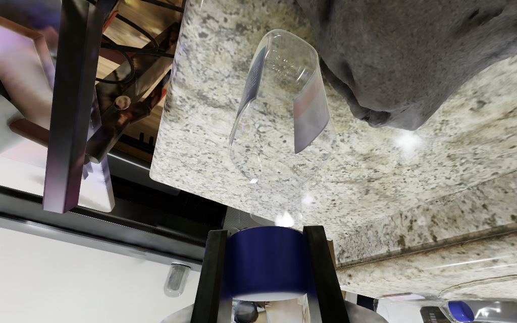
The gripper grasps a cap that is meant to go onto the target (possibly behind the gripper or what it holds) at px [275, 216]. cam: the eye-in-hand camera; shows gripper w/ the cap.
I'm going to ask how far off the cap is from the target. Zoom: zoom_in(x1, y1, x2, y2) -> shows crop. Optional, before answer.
zoom_in(180, 153, 350, 323)
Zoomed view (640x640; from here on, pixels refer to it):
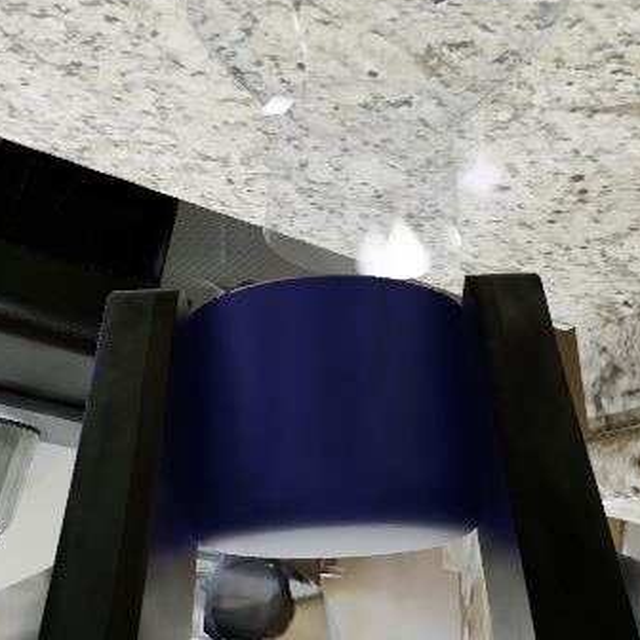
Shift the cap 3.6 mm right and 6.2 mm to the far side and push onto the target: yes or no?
No. Tilt the cap's rear end 8 deg left, pivoting on its leading end. Then make that move, and slide it straight on.
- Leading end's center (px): (324, 328)
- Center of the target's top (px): (360, 240)
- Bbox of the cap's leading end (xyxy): [184, 272, 464, 371]
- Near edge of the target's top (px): (364, 191)
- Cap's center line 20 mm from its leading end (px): (336, 542)
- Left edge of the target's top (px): (261, 232)
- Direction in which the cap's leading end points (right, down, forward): [-0.03, -0.76, 0.65]
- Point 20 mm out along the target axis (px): (351, 406)
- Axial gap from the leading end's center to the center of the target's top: 13.8 mm
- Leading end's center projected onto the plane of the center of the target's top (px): (333, 215)
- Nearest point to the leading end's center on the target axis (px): (354, 350)
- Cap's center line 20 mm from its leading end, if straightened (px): (307, 541)
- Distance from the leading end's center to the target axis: 7.2 mm
